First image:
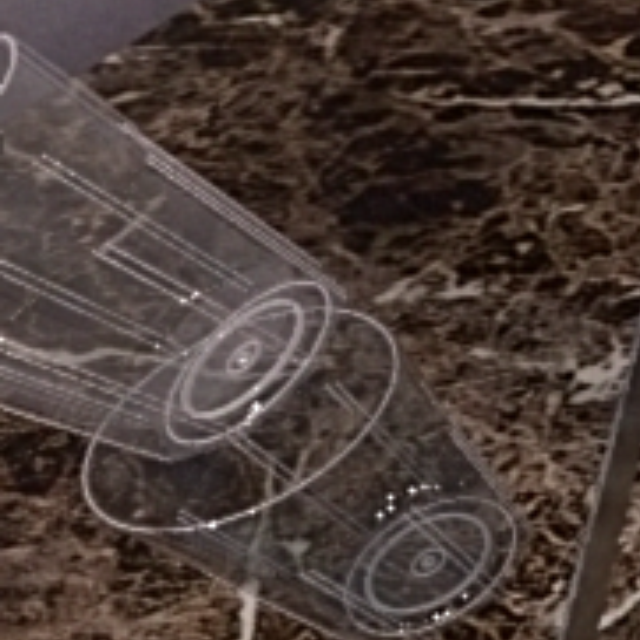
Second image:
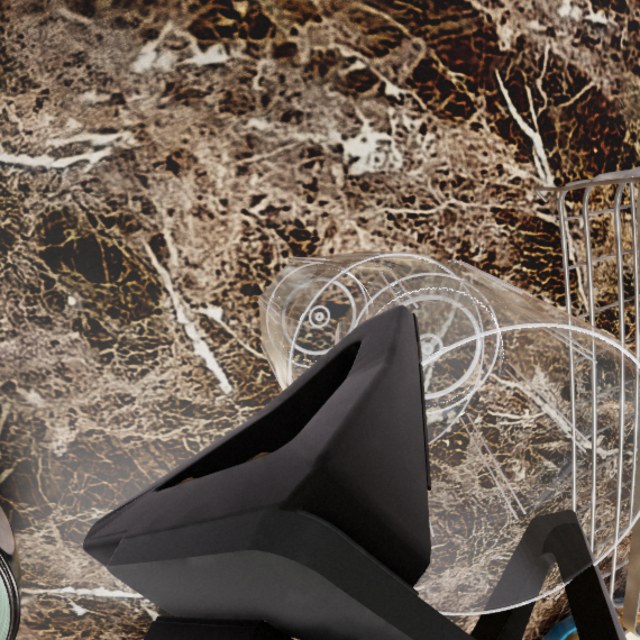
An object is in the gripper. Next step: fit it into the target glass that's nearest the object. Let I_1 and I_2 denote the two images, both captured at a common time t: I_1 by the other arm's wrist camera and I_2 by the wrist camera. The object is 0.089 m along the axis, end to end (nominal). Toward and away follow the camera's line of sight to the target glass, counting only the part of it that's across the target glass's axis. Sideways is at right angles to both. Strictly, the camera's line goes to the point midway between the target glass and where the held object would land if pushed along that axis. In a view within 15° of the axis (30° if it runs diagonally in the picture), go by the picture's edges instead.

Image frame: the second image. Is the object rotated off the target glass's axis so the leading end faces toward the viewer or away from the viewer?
Away

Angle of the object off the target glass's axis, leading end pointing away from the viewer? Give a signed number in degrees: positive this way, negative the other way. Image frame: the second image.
10

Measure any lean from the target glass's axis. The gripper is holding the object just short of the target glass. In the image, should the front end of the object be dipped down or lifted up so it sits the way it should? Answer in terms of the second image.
down

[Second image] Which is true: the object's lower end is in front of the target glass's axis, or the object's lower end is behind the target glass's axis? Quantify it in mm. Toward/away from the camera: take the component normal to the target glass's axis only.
Behind, 0.8 mm

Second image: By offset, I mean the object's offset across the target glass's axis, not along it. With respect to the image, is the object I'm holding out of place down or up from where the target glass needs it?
up

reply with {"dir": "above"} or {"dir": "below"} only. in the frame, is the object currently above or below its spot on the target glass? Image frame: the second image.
{"dir": "above"}

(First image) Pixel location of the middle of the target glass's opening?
(245, 412)

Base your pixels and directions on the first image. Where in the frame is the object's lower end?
(250, 360)

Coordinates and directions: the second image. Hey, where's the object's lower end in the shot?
(426, 346)

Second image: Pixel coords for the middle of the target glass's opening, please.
(393, 362)

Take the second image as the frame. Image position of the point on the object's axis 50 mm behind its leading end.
(466, 413)

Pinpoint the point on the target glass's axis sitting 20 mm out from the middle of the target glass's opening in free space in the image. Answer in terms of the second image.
(418, 377)

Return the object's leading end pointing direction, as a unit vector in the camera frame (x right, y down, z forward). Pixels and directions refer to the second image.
[-0.18, -0.43, 0.88]

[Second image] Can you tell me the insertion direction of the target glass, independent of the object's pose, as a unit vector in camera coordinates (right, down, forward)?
[-0.44, -0.30, 0.85]

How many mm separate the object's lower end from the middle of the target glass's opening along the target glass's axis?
13.3 mm

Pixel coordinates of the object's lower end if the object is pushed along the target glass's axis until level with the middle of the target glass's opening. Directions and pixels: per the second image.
(409, 338)

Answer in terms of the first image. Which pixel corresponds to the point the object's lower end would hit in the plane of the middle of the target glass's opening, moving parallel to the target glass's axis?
(282, 388)

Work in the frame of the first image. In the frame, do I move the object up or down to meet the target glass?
down

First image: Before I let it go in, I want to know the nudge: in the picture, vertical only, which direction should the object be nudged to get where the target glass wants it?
Down
